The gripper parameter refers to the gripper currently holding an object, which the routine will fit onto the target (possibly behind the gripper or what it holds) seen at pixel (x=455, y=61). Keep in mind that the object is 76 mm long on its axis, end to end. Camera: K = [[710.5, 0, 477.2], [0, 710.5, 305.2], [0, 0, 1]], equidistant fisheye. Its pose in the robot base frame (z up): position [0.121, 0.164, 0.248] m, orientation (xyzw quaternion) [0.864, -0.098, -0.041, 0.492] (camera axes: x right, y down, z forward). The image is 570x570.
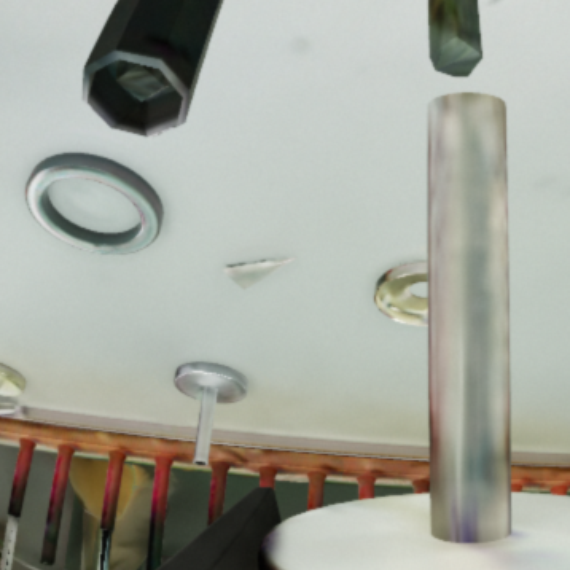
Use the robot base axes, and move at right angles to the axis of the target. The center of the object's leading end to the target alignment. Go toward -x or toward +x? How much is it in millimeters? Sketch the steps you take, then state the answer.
Move to the right ≈ -1.7 mm, along [0.98, -0.21, 0.00]
Move further from the camera ≈ -0.8 mm, along [-0.21, -0.98, 0.00]
x: -1.7 × 0.98 + -0.8 × -0.21 = -1.5 mm
So: -x, 1.5 mm
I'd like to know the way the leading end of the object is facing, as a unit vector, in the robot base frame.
[0.11, 0.45, -0.88]
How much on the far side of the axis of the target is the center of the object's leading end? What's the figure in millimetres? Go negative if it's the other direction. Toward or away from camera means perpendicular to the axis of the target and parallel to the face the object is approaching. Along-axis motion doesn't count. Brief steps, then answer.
Leading end at [466, 105], target at [455, 61]
Gap along the axis ≈ 10.2 mm
Pushed straight on, it lands at [465, 64]
Its miss has a component of 3.8 px further from the camera
Scale that way ≈ 4.53 px/mm
Offset = 3.8 / 4.53 = 0.8 mm
So: 0.8
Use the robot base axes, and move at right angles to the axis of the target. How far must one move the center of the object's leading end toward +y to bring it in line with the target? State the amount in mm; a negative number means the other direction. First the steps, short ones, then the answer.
Move to the right ≈ -1.7 mm, along [0.98, -0.21, 0.00]
Move further from the camera ≈ -0.8 mm, along [-0.21, -0.98, 0.00]
y: -1.7 × -0.21 + -0.8 × -0.98 = 1.1 mm
So: 1.1
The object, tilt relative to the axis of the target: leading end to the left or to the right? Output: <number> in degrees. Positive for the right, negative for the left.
1
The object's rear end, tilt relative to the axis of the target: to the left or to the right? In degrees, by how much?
Left, 1°
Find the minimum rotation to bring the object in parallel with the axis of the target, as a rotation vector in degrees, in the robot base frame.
[-27, 7, 0]
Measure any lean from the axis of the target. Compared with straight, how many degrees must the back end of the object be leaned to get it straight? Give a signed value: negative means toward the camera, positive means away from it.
-28°
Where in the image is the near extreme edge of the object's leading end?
[466, 92]
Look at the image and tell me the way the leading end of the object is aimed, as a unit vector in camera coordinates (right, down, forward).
[-0.01, -1.00, 0.05]
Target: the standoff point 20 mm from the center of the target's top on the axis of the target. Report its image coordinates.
[456, 146]
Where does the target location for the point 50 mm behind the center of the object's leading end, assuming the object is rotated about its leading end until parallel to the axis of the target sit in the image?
[474, 402]
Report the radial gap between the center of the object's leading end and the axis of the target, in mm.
1.9 mm
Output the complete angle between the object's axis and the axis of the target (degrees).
28°
